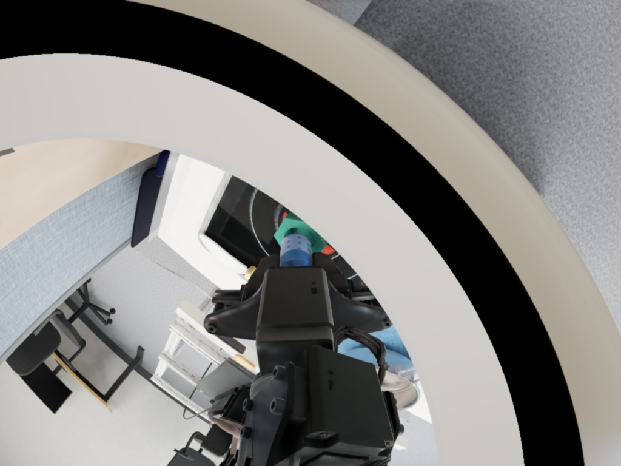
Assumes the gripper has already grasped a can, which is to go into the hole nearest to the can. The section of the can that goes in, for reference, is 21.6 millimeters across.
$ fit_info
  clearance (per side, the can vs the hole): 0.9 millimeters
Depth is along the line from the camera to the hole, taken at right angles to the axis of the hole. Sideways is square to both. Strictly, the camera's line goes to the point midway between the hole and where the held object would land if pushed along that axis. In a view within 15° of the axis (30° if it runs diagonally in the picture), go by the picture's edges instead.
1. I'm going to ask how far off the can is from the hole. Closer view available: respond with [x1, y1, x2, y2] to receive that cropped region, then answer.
[260, 180, 360, 280]
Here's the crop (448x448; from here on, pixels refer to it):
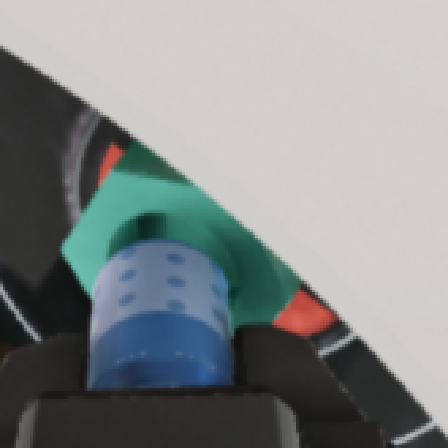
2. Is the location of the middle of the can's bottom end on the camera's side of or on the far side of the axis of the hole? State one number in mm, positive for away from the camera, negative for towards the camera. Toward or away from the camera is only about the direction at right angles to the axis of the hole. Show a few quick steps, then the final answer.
Leading end at (160, 291), hole at (172, 274)
Gap along the axis ≈ 4.7 mm
Pushed straight in, it lands at (171, 275)
Its miss has a component of 1.6 px away from the camera
Scale that way ≈ 4.67 px/mm
Offset = 1.6 / 4.67 = 0.3 mm
Answer: 0.3
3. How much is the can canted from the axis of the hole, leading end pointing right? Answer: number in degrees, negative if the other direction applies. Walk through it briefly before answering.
Leading end at (160, 291)
20 mm back along its center line: (161, 371)
If it were straight, that would be at (111, 364)
The difference has a component of 44.3 px right
At about 6.71 px/mm, that's 44.3 / 6.71 = 6.6 mm
Its tail end leans asin(6.6 / 20) = 19° that way, so its leading end points left
Answer: -19
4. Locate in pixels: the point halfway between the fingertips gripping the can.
(162, 378)
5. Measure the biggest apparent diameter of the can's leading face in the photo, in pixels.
134 px
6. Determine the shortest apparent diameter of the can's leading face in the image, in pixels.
108 px
